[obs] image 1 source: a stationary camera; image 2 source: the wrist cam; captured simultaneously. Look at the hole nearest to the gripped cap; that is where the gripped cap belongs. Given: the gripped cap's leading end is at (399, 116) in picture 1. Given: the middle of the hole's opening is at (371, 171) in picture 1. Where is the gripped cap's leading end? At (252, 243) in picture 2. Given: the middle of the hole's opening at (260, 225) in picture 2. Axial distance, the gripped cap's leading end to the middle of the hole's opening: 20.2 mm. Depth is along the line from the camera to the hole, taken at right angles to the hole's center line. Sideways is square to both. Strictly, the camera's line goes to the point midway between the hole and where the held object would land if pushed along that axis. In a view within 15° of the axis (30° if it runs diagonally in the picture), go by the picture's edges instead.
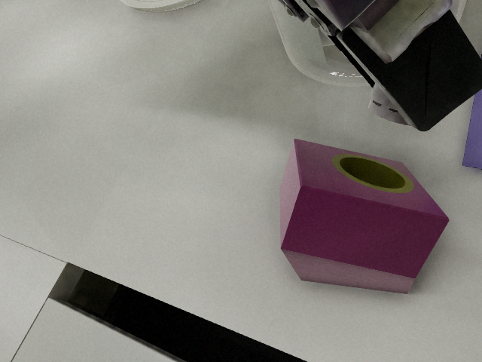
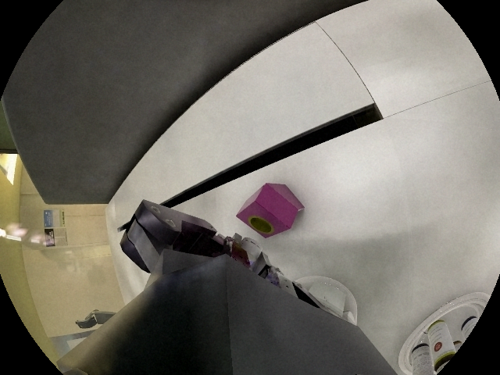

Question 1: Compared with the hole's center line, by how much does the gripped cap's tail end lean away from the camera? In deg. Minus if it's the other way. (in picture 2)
-1
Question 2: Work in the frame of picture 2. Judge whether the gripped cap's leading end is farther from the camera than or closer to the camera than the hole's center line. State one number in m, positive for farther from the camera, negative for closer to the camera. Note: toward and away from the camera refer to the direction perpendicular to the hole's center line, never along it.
0.003
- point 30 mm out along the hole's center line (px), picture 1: (407, 86)
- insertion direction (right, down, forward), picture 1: [-0.20, 0.87, 0.46]
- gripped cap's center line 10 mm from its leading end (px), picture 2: (247, 252)
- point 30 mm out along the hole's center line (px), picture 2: (246, 250)
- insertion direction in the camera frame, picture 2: [0.46, -0.66, 0.59]
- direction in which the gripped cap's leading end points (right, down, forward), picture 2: [0.46, -0.64, 0.61]
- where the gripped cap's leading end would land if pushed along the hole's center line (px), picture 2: (261, 227)
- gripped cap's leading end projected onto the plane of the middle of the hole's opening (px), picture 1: (376, 170)
